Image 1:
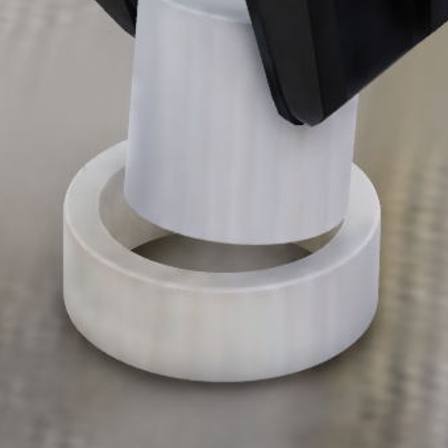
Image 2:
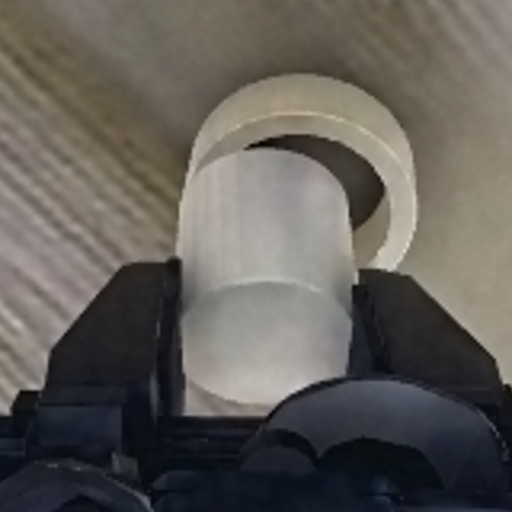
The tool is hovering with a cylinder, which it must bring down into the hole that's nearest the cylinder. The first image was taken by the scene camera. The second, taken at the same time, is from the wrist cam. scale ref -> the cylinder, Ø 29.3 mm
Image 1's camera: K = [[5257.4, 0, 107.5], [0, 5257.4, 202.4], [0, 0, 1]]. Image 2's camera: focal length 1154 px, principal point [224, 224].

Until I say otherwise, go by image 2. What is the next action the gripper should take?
Swing the cylinder's back end 5 degrees left and 9 degrees towards the camera, pivoting on its leading end. Shift the cylinder 6.1 mm right and 2.9 mm away from the camera. Then push it straight in.
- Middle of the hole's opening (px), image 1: [222, 202]
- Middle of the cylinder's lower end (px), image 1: [235, 200]
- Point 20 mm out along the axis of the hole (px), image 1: [224, 72]
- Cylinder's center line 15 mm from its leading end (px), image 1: [244, 93]
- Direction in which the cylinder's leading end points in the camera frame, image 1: [-0.07, 0.92, 0.39]
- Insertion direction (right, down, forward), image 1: [0.00, 0.85, 0.53]
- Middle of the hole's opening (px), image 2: [298, 216]
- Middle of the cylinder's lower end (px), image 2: [263, 213]
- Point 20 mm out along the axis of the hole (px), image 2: [294, 282]
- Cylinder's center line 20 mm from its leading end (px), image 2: [265, 296]
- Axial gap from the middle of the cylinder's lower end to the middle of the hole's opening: 4.5 mm
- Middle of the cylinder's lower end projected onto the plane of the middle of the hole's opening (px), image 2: [265, 199]
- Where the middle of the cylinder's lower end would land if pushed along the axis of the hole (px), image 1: [235, 229]
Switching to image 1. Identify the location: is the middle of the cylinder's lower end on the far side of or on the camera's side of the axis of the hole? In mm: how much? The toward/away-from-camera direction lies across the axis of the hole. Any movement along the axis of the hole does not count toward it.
6.5 mm to the camera's side
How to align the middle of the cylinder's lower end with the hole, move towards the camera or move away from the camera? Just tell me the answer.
Away
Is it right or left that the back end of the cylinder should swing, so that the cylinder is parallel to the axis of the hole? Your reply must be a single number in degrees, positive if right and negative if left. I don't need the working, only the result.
-4
